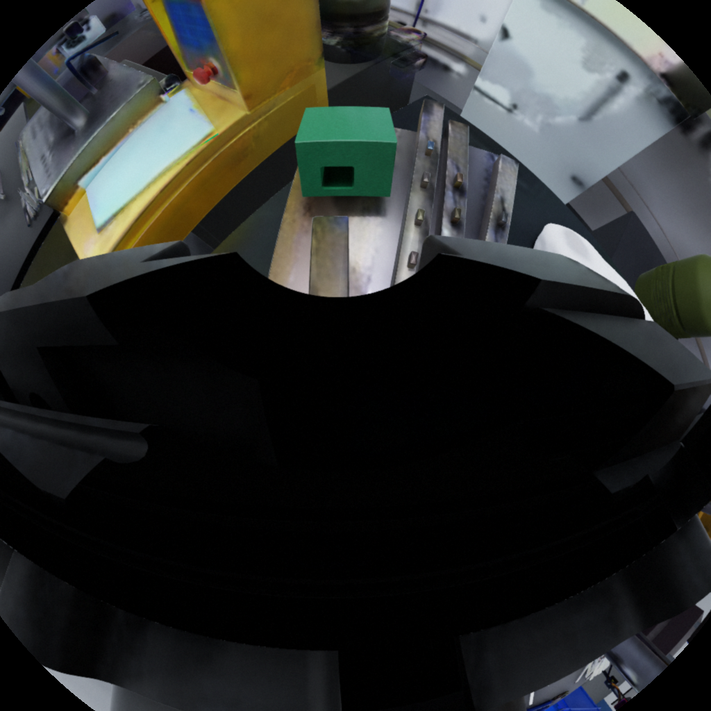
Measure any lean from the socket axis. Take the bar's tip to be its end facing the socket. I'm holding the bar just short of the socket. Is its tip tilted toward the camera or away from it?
Toward the camera.
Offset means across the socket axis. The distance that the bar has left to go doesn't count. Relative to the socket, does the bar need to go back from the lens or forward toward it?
Forward toward the lens, 5 mm.
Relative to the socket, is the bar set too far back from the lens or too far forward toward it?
Too far back from the lens, 5 mm.
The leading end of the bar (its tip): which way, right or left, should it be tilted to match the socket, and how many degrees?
Right, 2°
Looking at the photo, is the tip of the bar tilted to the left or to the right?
To the left.
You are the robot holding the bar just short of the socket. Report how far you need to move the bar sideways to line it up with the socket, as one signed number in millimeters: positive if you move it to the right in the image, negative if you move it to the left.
+2 mm
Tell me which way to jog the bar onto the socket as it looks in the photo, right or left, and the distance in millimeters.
Right, 2 millimeters
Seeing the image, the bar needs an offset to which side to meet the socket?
The right
